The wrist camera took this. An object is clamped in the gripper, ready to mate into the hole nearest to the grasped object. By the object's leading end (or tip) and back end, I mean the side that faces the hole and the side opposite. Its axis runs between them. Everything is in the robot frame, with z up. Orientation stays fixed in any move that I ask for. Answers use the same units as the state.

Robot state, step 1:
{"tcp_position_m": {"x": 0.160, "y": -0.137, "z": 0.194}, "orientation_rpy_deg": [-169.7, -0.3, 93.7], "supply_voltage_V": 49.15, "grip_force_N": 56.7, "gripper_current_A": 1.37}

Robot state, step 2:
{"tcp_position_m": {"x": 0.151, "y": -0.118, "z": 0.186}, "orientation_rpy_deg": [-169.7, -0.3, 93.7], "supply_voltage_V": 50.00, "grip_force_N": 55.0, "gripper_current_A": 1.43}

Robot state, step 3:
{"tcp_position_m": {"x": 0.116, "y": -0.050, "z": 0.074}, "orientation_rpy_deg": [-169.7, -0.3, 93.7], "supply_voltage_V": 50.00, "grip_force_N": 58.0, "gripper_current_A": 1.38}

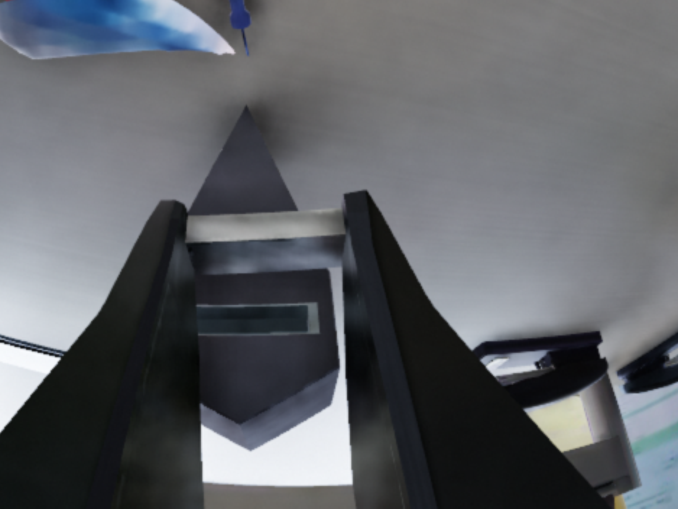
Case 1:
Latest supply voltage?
50.00 V
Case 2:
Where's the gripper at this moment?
{"x": 0.116, "y": -0.050, "z": 0.074}
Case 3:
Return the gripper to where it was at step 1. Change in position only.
{"x": 0.044, "y": -0.087, "z": 0.120}
